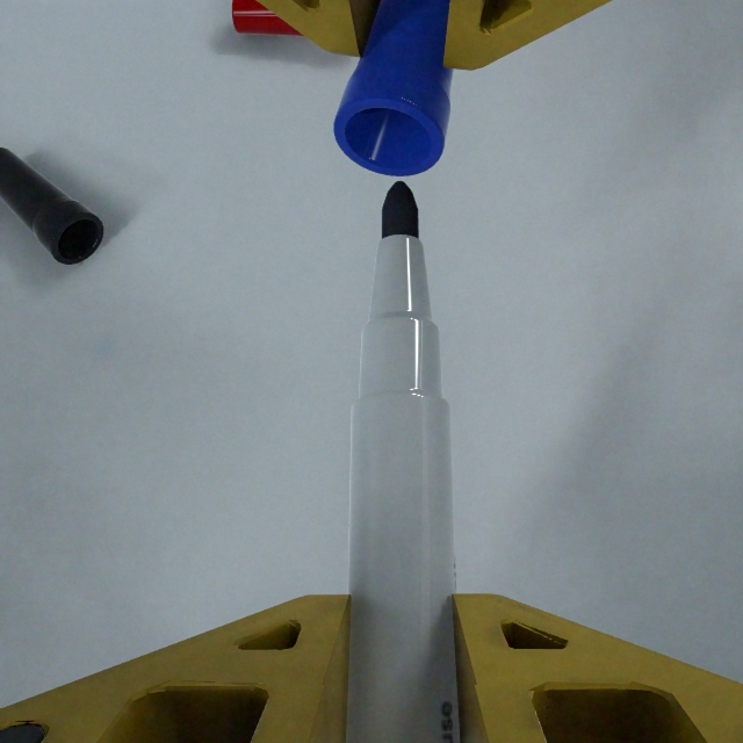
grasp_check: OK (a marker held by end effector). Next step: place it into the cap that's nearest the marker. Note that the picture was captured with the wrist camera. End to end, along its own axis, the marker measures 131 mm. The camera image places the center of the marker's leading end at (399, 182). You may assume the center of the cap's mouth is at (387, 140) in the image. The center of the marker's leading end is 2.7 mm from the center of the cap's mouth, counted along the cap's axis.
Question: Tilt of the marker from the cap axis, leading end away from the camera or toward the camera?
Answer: toward

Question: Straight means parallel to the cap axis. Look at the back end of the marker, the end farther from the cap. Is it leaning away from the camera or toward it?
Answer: Away

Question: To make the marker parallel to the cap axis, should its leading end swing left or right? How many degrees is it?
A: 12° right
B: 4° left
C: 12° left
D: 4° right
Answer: A

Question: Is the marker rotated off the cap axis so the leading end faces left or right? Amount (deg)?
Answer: left, 12°

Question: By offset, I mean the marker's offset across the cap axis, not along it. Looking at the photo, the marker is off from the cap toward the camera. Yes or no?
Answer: No

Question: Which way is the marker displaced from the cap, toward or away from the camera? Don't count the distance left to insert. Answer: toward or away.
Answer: away
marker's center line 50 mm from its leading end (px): (402, 592)
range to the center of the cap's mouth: 11.1 cm
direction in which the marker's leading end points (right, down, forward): [0.01, -0.95, 0.32]
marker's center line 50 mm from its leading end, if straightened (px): (304, 572)
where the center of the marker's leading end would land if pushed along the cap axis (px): (403, 165)
